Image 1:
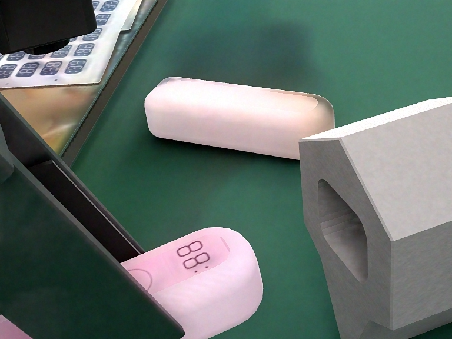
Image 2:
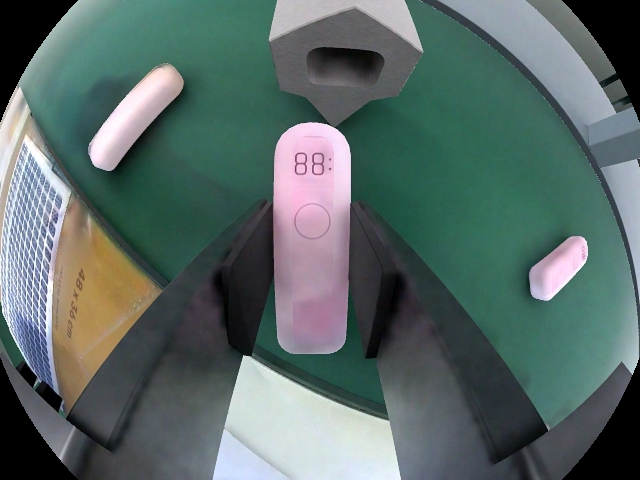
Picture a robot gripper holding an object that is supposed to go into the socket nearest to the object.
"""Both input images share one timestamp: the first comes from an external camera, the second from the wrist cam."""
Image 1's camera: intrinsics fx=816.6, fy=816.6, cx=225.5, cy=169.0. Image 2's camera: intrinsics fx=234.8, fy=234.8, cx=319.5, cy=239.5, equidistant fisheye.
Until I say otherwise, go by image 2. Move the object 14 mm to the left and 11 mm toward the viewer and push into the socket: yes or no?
No. That move goes the wrong way. Swing the object's tail end 6.4 deg toward the viewer, pivoting on its leading end. Shift the object 14 mm to the right and 11 mm toward the viewer. Then push it straight in.
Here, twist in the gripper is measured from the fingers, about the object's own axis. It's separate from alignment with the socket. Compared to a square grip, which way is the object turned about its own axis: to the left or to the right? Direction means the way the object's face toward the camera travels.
Right
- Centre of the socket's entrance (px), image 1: (341, 230)
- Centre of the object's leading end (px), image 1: (254, 260)
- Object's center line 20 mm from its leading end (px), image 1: (198, 285)
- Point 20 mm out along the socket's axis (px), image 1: (283, 250)
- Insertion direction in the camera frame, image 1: [0.93, -0.29, 0.25]
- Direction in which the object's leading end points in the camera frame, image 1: [0.91, -0.38, 0.18]
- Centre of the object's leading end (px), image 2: (312, 128)
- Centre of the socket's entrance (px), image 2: (344, 68)
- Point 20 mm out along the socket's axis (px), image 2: (346, 105)
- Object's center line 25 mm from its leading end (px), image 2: (312, 185)
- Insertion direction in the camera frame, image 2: [0.01, -1.00, 0.01]
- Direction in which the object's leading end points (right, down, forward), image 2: [0.01, -0.99, -0.11]
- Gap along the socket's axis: 25 mm
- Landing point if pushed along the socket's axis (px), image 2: (313, 83)
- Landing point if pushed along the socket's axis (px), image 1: (324, 236)
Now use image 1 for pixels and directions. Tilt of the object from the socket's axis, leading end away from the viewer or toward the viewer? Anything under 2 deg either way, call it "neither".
Toward
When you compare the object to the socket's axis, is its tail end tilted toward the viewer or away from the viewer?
Away
